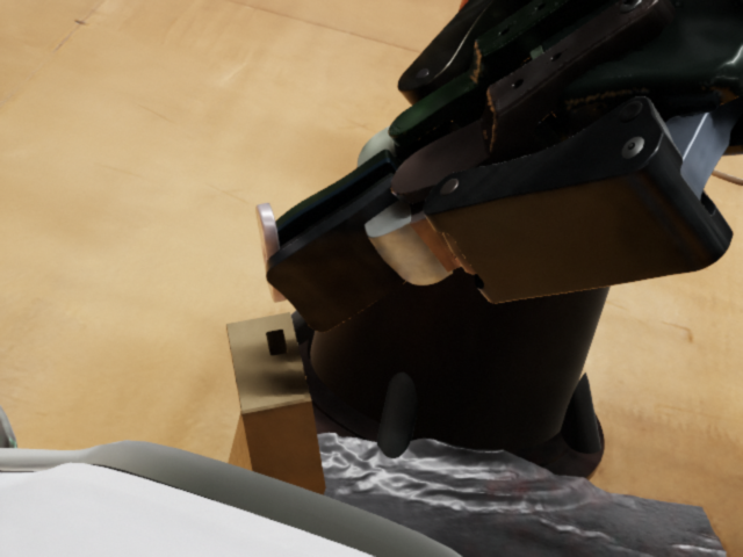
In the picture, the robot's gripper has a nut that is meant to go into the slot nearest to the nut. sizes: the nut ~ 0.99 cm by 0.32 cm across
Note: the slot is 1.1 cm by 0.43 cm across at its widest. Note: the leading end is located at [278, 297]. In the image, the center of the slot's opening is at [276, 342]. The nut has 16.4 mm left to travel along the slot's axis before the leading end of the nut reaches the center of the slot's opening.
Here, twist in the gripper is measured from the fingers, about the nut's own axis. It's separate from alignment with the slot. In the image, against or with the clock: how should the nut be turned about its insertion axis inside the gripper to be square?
with the clock

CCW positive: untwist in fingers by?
-10°

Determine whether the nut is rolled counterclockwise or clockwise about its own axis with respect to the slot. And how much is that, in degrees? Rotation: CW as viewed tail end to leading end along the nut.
counterclockwise, 4 deg

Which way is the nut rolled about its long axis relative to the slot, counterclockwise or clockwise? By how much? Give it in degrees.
counterclockwise, 4 deg

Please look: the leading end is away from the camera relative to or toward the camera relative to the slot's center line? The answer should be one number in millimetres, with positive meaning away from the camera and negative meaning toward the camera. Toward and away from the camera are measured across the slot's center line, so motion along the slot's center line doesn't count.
-7.0
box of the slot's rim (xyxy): [265, 328, 288, 356]
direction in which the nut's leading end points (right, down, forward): [0.11, 0.85, 0.51]
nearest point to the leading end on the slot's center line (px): [266, 284]
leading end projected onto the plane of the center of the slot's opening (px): [288, 356]
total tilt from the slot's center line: 0 deg
